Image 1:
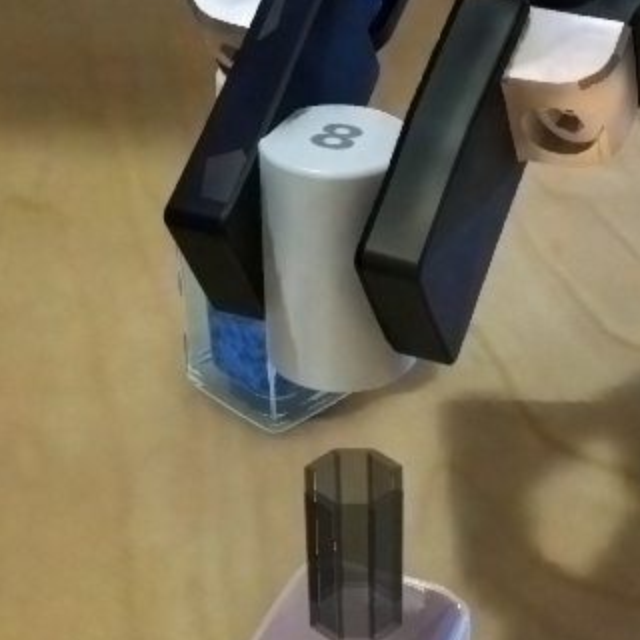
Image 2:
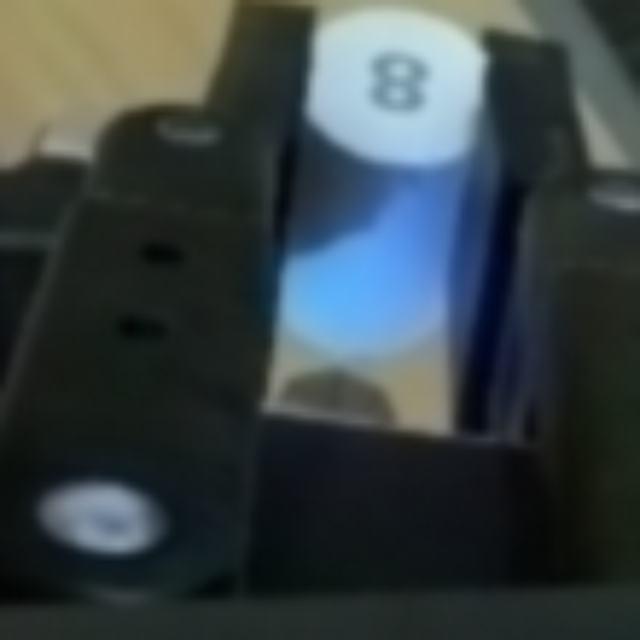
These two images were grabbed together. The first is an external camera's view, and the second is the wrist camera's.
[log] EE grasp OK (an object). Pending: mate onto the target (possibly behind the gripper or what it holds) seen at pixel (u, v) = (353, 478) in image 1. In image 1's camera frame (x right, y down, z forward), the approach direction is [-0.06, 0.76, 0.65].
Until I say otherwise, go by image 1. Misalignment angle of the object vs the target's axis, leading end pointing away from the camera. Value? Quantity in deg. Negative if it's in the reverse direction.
-1

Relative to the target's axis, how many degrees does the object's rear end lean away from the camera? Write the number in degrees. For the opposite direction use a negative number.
+1

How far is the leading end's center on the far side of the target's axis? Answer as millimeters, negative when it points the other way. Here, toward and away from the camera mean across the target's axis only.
-3

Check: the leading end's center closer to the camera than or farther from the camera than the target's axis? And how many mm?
Closer, 3 mm

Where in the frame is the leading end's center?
(342, 351)

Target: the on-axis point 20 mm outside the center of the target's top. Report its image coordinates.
(352, 348)

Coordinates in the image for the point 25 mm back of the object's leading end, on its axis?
(338, 157)

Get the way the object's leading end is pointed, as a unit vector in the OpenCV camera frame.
[-0.05, 0.77, 0.63]

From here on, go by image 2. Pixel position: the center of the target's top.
(333, 424)

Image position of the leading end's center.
(358, 274)

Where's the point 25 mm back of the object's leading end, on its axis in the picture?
(394, 102)

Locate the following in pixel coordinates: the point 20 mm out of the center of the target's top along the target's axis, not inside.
(354, 310)

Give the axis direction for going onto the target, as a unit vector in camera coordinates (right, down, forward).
[-0.08, 0.62, 0.78]

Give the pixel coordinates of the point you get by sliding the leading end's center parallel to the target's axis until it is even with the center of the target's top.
(336, 398)

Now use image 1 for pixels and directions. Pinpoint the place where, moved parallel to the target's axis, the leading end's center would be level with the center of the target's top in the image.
(344, 491)
